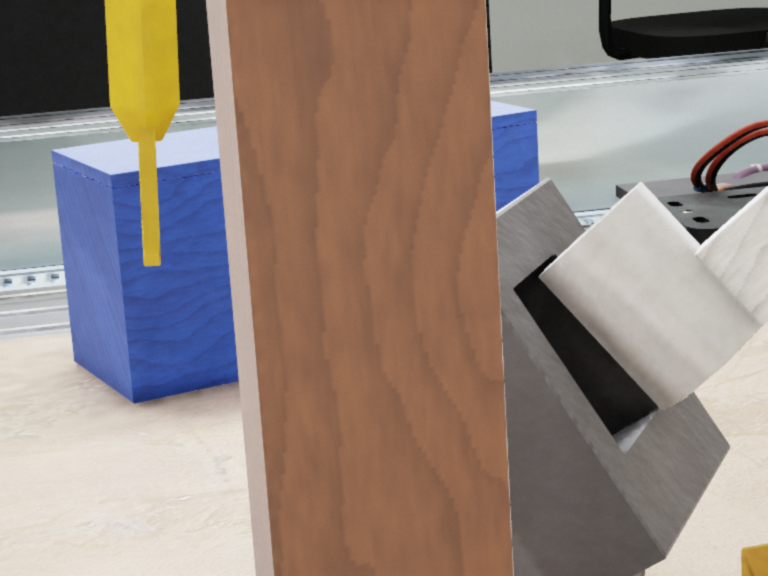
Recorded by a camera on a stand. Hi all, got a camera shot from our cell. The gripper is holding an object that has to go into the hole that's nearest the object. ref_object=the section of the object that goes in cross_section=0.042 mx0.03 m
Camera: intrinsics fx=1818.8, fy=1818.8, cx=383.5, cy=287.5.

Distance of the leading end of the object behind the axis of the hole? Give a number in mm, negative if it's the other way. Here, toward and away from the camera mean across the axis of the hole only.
0
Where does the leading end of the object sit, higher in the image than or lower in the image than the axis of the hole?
Higher
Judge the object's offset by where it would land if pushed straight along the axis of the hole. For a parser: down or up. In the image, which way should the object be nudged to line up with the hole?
down
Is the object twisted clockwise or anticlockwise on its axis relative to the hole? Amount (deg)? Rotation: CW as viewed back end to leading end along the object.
1° anticlockwise
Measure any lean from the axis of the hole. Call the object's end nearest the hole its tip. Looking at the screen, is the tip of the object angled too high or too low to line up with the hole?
Too low
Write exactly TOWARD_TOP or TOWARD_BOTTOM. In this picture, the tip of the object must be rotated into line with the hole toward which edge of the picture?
TOWARD_TOP
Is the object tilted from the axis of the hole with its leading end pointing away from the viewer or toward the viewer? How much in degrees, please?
5° toward
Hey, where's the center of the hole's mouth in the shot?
(588, 350)
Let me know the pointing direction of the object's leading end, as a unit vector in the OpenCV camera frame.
[-0.68, 0.65, 0.35]
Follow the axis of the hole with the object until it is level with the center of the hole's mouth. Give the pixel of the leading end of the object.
(586, 348)
